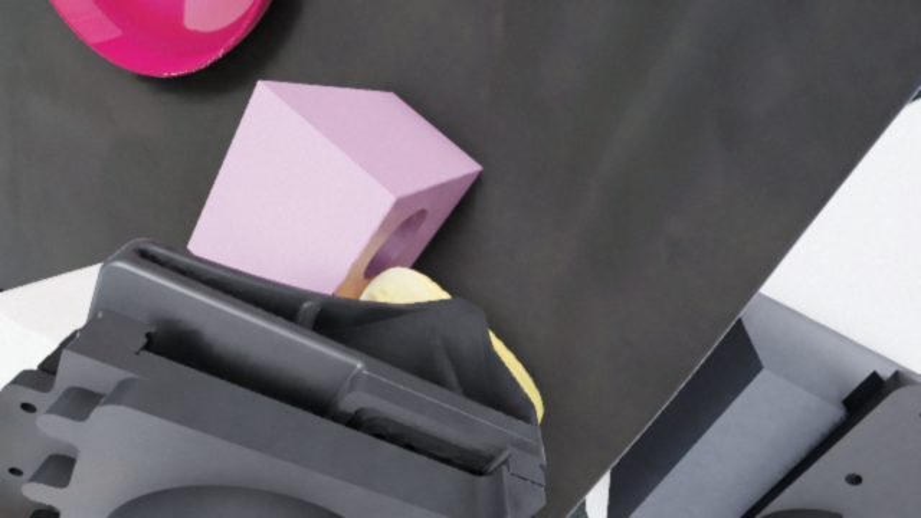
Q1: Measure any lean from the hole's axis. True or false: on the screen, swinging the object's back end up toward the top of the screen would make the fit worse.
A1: True
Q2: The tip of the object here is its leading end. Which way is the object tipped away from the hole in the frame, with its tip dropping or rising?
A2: dropping
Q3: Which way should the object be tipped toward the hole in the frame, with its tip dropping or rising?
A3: rising
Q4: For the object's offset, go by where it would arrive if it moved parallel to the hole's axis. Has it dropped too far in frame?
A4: Yes
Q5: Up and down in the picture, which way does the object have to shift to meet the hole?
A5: Up
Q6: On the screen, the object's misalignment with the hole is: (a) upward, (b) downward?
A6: (b) downward
